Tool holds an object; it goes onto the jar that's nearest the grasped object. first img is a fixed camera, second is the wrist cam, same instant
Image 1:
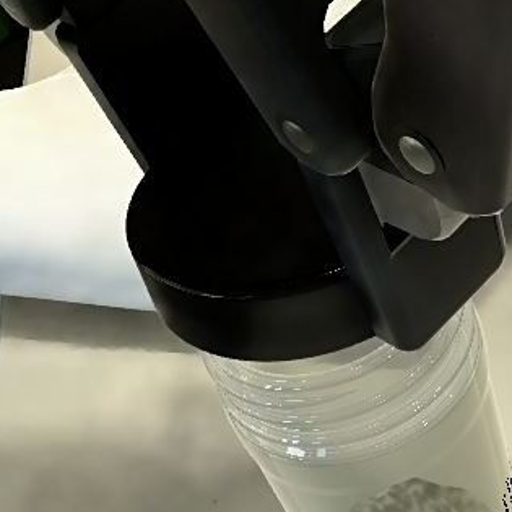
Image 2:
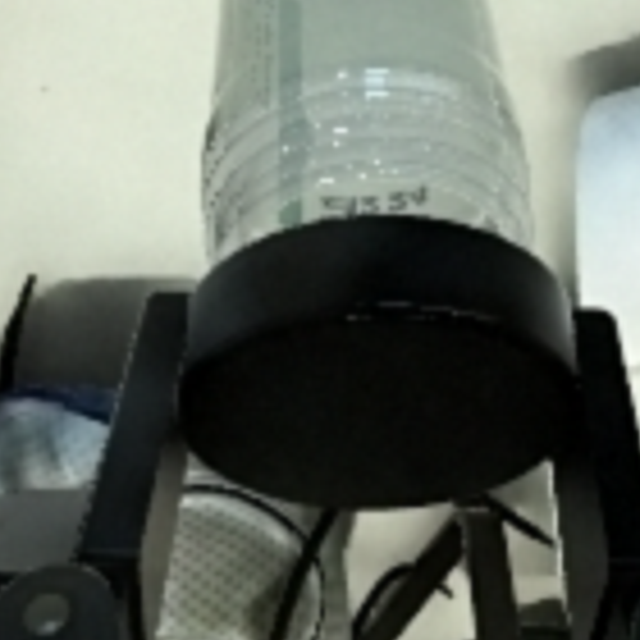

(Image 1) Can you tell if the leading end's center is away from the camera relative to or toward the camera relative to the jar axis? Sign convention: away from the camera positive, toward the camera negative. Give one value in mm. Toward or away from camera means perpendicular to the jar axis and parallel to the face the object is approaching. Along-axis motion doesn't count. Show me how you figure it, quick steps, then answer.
Image 1: leading end at [302, 248], jar at [319, 287]
Image 2: leading end at [379, 329], jar at [373, 277]
Let g be the gap along the axis, d the offset away from image 1's camera, and s the offset to the right in image 1
s ≈ -0.2 mm
In image 1 it looks 6.7 mm out along the axis: 0.77 g + 0.64 d = 6.7
In image 2 it looks 0.3 mm across the axis (right is positive): 0.83 d - 0.56 s = 0.3
Solving: g = 8.5 mm, d = 0.2 mm
Answer: 0.2
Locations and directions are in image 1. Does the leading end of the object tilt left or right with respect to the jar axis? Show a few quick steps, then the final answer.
Leading end at [302, 248]
10 mm back along its center line: [288, 196]
If it were straight, that would be at [282, 198]
The difference has a component of 6.2 px right
At about 6.68 px/mm, that's 6.2 / 6.68 = 0.9 mm
Its tail end leans asin(0.9 / 10) = 5° that way, so its leading end points left
Answer: Left
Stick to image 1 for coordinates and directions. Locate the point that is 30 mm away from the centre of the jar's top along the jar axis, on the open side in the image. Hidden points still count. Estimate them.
[257, 133]
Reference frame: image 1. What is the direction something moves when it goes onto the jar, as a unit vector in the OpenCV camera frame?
[0.30, 0.61, 0.73]
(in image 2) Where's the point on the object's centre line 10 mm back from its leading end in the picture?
[379, 401]
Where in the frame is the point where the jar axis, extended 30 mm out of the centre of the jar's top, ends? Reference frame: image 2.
[387, 486]
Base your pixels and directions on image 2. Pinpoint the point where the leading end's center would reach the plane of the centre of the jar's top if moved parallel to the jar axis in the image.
[375, 277]
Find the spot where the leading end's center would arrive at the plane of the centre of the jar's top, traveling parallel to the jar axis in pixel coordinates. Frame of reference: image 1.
[318, 286]
